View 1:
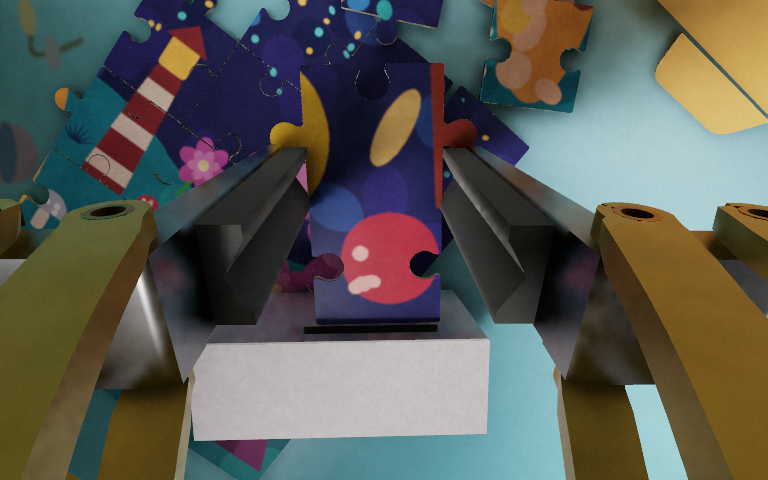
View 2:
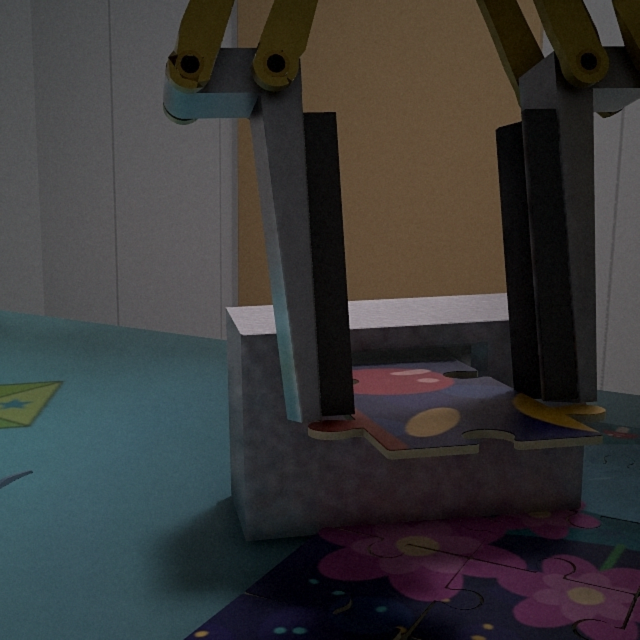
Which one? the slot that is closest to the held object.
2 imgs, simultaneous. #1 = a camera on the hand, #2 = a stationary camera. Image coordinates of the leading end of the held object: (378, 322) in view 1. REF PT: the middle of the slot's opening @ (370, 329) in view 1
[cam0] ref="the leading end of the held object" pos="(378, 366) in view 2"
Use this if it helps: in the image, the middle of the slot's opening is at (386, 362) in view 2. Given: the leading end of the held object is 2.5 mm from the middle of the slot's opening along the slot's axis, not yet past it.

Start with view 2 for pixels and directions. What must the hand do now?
Tilt the held object's back end 4.8° toward the bottom of the picture, pivoting on its leading end. Move the held object 2.8 mm to the right. Then push it straight in.
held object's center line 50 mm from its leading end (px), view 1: (375, 186)
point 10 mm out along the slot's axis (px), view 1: (370, 303)
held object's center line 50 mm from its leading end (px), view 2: (436, 404)
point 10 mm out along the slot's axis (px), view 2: (395, 372)
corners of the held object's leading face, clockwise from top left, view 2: (299, 367), (454, 359), (454, 365), (299, 374)
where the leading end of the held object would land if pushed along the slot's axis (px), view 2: (376, 364)
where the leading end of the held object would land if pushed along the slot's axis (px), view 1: (378, 328)
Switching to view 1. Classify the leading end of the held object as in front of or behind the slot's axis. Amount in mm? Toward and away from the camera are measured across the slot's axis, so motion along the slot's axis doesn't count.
behind, 0.2 mm
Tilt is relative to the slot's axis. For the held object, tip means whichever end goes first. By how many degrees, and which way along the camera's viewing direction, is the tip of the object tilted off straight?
4.8° away from the camera
